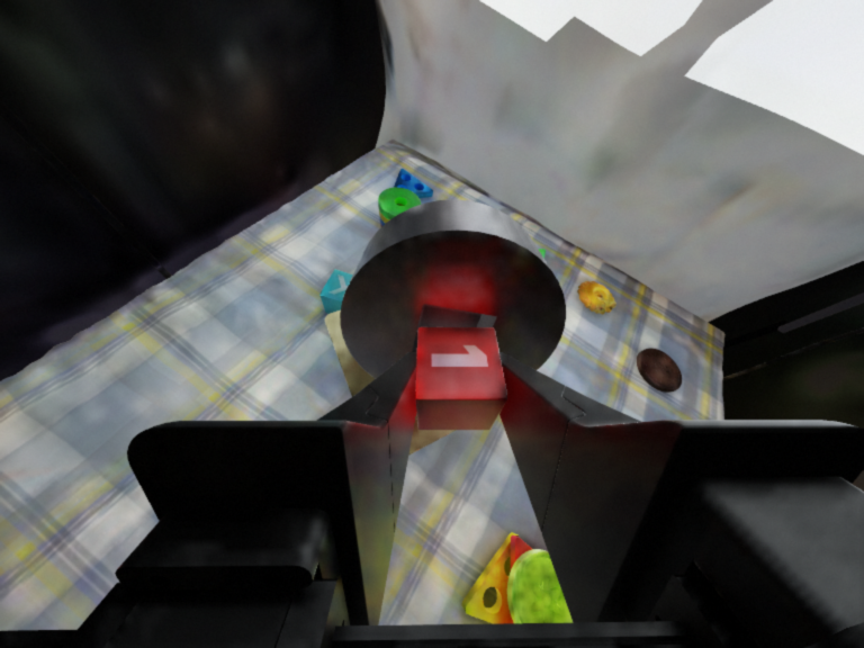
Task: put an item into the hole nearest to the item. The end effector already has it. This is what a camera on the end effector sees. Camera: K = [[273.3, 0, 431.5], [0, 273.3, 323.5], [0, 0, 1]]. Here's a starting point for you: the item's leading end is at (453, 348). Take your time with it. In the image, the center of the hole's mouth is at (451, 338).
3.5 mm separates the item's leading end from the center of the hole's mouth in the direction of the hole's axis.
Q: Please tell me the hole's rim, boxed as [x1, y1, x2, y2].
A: [410, 303, 497, 366]

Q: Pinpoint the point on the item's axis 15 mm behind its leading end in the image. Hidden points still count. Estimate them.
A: (455, 380)

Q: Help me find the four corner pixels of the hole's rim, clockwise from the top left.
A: (423, 303), (497, 316), (474, 366), (410, 357)

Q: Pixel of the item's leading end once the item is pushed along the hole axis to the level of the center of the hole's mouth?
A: (453, 342)

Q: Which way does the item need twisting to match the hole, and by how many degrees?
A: Clockwise, 11°

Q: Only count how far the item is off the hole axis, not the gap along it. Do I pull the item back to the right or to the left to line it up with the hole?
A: left

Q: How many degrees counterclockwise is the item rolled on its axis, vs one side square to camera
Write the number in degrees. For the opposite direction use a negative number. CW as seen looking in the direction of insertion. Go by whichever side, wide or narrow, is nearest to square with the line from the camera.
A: -7

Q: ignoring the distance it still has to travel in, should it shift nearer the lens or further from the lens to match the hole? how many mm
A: nearer the lens, 2.7 mm

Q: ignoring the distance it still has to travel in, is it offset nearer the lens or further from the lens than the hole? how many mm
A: further from the lens, 2.7 mm

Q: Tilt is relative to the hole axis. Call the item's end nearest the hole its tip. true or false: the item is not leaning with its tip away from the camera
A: true

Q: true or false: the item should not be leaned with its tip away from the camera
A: false
